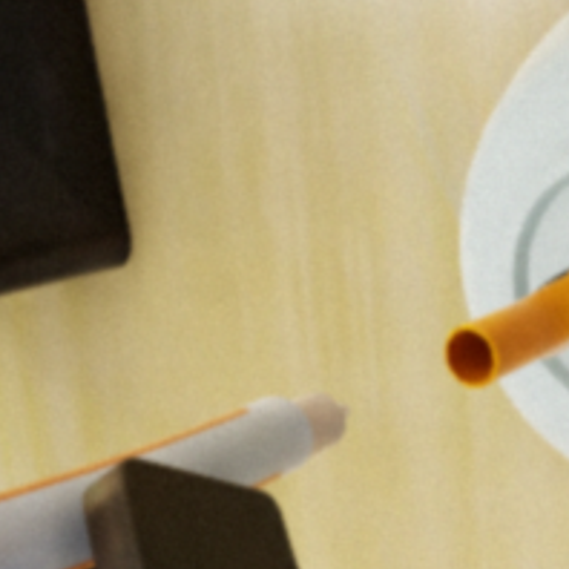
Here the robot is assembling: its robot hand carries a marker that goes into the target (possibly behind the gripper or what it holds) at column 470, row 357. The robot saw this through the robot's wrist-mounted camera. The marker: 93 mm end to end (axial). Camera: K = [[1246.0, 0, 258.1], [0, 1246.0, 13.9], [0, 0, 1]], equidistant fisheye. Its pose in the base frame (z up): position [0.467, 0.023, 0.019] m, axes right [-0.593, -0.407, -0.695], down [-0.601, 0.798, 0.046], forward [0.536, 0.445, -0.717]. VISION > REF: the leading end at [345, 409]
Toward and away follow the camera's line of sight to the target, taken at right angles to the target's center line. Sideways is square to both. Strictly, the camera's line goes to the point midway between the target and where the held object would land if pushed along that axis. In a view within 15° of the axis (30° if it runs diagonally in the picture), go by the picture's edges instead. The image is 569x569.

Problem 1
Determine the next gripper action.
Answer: Tilt the marker's rear end 14° away from the camera, pivoting on its leading end. Shift the marker 2 mm toward the camera. Then guide it straight in.
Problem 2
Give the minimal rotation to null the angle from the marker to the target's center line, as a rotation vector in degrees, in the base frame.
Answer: [-12, 6, 0]
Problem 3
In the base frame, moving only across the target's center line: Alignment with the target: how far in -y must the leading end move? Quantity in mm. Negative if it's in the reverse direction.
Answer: 2
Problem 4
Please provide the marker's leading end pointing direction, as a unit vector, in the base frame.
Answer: [0.11, 0.21, -0.97]
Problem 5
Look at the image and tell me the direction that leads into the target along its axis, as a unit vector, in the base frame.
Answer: [0.00, 0.00, -1.00]
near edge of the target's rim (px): [490, 347]
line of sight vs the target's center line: 38°
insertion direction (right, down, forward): [0.70, -0.05, 0.72]
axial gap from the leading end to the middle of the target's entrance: 27 mm
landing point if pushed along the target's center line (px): [459, 360]
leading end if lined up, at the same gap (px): [356, 407]
